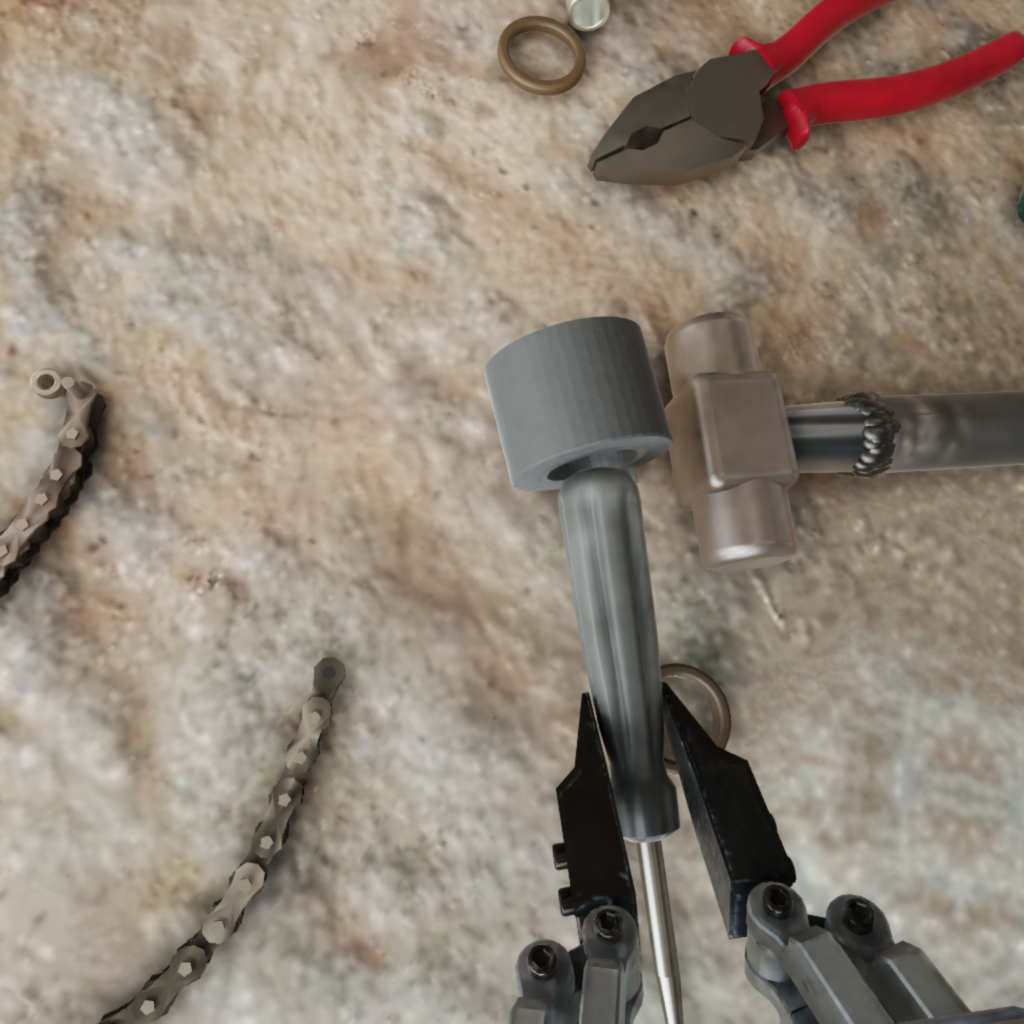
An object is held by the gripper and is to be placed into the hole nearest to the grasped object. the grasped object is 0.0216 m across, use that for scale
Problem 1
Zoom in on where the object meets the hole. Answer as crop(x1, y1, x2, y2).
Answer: crop(430, 370, 790, 730)
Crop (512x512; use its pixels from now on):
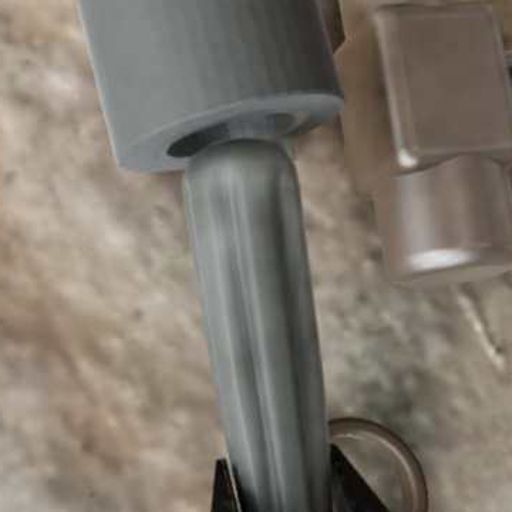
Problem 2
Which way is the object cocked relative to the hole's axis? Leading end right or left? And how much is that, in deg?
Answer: right, 6 deg
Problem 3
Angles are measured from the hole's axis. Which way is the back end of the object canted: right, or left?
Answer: It's canted left.
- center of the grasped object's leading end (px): (233, 144)
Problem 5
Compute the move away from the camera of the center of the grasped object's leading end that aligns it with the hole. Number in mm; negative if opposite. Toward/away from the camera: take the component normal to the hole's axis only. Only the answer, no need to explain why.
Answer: 5
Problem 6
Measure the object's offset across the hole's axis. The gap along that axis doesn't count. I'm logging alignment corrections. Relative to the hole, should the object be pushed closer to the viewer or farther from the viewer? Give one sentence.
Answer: It should be pushed farther from the viewer.
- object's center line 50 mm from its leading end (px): (273, 415)
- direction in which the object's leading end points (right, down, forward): [-0.12, -0.98, 0.18]
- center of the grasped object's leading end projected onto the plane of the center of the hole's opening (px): (230, 130)
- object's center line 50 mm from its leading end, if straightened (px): (305, 409)
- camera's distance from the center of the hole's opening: 20.9 cm
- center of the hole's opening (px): (230, 136)
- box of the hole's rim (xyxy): [166, 113, 296, 157]
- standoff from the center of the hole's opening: 3 mm
